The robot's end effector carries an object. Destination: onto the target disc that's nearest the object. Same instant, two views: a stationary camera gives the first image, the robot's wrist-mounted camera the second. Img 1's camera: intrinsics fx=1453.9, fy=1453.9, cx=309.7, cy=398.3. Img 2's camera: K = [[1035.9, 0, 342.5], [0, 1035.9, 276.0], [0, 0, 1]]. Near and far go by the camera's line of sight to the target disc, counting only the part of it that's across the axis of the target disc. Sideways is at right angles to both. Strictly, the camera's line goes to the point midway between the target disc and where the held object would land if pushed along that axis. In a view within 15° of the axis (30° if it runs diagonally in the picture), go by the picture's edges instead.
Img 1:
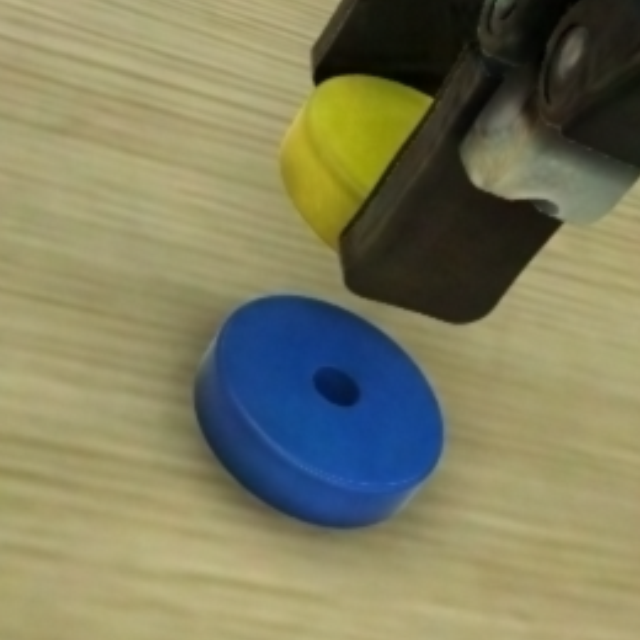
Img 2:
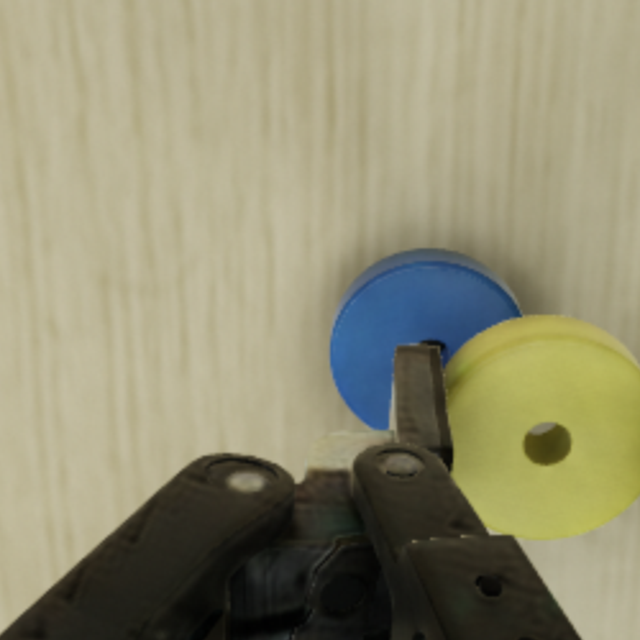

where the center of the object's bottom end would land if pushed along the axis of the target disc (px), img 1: [327, 305]
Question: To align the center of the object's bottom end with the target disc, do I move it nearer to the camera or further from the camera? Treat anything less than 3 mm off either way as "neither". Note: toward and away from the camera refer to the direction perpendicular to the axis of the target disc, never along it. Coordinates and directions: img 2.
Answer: nearer
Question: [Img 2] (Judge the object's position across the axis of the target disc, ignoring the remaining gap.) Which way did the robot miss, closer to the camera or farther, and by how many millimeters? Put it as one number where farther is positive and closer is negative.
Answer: +6 mm
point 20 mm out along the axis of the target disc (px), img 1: [401, 291]
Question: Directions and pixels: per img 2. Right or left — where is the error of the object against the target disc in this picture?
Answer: Right
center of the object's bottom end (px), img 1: [389, 211]
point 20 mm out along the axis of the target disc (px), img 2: [436, 404]
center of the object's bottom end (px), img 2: [537, 414]
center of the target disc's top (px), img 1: [335, 385]
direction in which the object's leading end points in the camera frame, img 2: [0.01, -0.34, 0.94]
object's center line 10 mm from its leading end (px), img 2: [548, 443]
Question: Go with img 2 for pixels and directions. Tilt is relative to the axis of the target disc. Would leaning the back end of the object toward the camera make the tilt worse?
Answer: No
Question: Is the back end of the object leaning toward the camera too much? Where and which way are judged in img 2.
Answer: No
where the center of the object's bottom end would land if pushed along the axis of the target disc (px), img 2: [521, 365]
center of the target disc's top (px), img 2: [430, 357]
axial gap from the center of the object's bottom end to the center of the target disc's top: 20 mm
